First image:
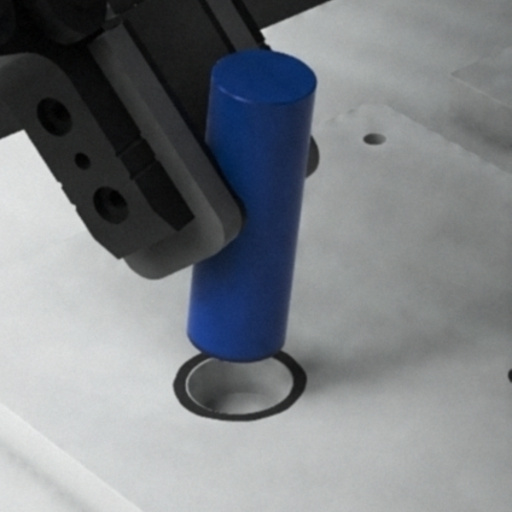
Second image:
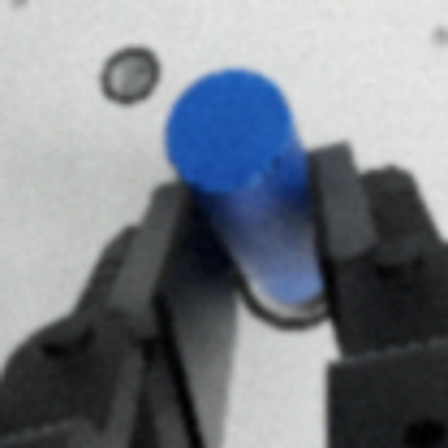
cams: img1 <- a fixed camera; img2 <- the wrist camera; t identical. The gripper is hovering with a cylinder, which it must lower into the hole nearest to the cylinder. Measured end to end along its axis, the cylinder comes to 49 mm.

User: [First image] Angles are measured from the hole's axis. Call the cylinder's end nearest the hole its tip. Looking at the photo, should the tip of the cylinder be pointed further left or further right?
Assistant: It should be pointed further right.
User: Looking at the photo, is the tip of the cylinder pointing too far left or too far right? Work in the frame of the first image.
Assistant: It's pointing too far left.
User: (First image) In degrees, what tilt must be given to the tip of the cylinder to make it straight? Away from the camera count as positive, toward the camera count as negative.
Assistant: -2°
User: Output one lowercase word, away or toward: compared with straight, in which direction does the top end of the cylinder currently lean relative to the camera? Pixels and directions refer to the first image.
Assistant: toward
